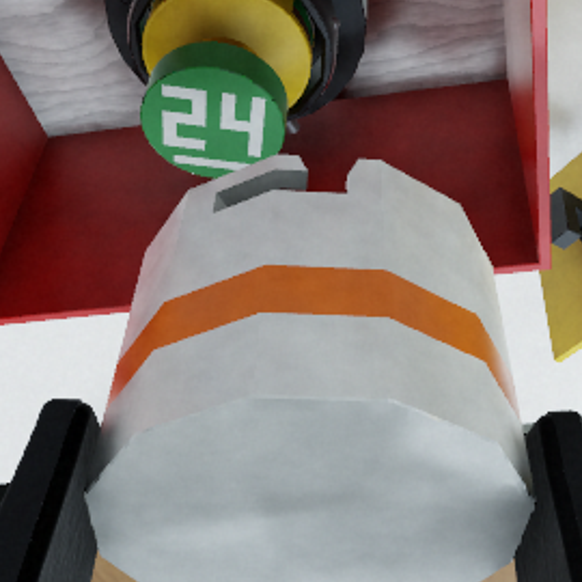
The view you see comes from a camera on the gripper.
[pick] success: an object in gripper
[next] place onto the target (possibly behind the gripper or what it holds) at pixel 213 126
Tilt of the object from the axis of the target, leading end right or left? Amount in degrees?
left, 1 degree
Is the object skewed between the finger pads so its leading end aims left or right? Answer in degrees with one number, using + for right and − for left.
0
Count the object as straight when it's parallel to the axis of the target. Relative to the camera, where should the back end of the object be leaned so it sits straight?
Away from the camera
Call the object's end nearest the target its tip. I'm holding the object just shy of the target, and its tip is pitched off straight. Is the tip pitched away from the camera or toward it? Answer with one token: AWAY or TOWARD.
AWAY
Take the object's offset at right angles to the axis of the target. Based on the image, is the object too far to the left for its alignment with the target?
No
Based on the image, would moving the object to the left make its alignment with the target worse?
No
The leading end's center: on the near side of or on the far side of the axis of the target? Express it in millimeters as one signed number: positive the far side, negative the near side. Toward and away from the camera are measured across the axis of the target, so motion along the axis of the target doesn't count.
-9
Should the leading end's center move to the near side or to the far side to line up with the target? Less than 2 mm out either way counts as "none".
far side
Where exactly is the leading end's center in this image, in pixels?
[320, 290]
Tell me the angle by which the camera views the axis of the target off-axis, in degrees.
41 degrees
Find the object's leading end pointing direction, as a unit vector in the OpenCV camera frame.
[-0.03, -0.67, 0.74]
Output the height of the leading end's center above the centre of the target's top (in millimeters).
52 mm
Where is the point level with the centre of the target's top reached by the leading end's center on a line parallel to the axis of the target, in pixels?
[331, 114]
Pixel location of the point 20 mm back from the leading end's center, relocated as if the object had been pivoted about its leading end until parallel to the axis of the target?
[314, 381]
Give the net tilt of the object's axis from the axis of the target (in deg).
5 degrees
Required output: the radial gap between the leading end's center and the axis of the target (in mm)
28 mm
